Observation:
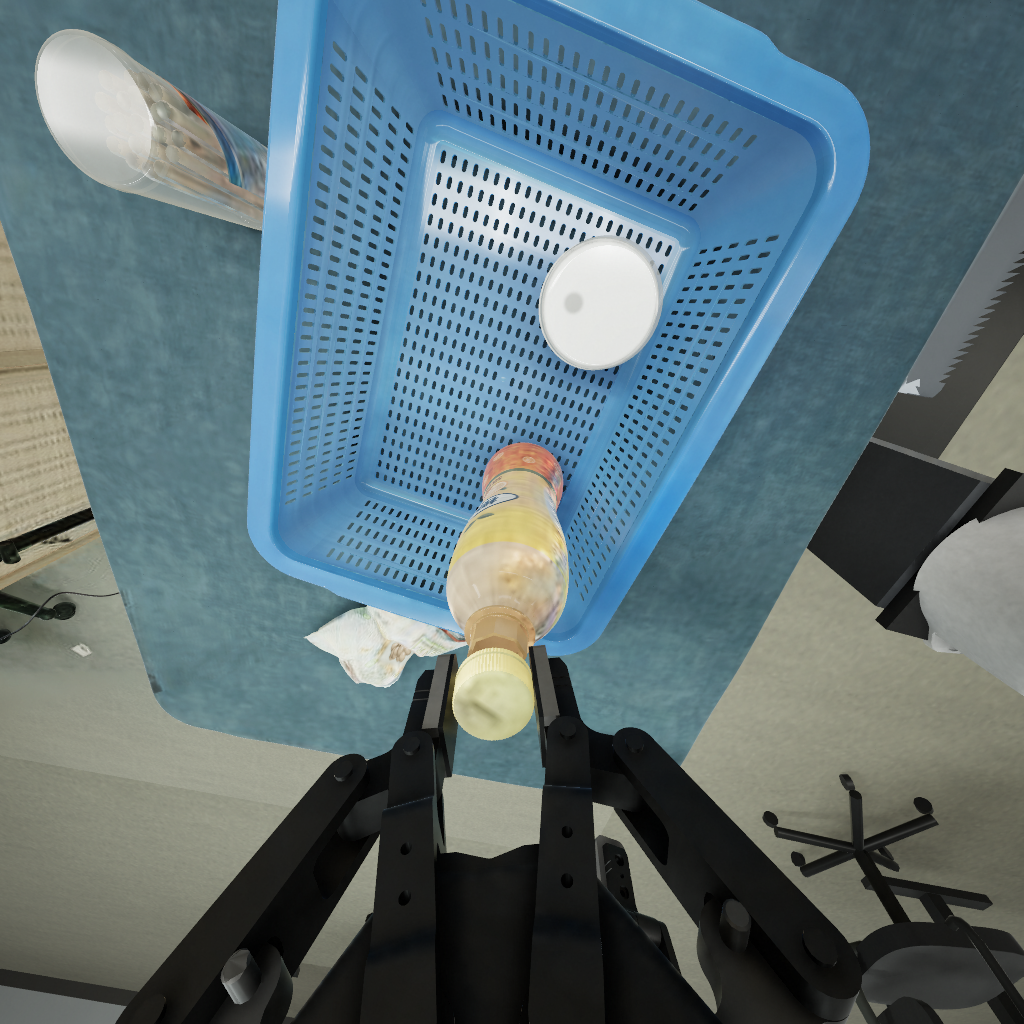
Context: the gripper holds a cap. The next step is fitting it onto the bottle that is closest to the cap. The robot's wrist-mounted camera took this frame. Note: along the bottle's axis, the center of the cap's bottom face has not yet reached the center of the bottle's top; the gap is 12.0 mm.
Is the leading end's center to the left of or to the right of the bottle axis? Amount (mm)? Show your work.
Leading end at [494, 682], bottle at [496, 656]
Gap along the axis ≈ 12.0 mm
Pushed straight on, it lands at [497, 659]
Its miss has a component of 1.0 px right
Scale that way ≈ 2.39 px/mm
Offset = 1.0 / 2.39 = 0.4 mm
Answer: right, 0.4 mm
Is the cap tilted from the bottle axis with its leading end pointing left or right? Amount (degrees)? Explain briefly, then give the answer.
Leading end at [494, 682]
10 mm back along its center line: [494, 699]
If it were straight, that would be at [491, 704]
The difference has a component of 1.9 px right
At about 2.72 px/mm, that's 1.9 / 2.72 = 0.7 mm
Its back end leans asin(0.7 / 10) = 4° that way, so its leading end points left
Answer: left, 4°
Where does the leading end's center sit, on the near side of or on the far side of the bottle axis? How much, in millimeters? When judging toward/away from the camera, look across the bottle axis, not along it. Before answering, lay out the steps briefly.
Leading end at [494, 682], bottle at [496, 656]
Gap along the axis ≈ 12.0 mm
Pushed straight on, it lands at [497, 659]
Its miss has a component of 3.1 px to the far side
Scale that way ≈ 1.78 px/mm
Offset = 3.1 / 1.78 = 1.7 mm
Answer: far side, 1.7 mm
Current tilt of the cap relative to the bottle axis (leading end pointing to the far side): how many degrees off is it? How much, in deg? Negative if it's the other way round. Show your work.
If it were straight, the cap would be seen about 49° from end-on
It's seen about 35° from end-on
Its back end leans 49 - 35 = 14° to the near side, so its leading end points to the far side
Answer: +14
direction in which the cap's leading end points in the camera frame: [-0.04, -0.20, 0.98]
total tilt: 15°
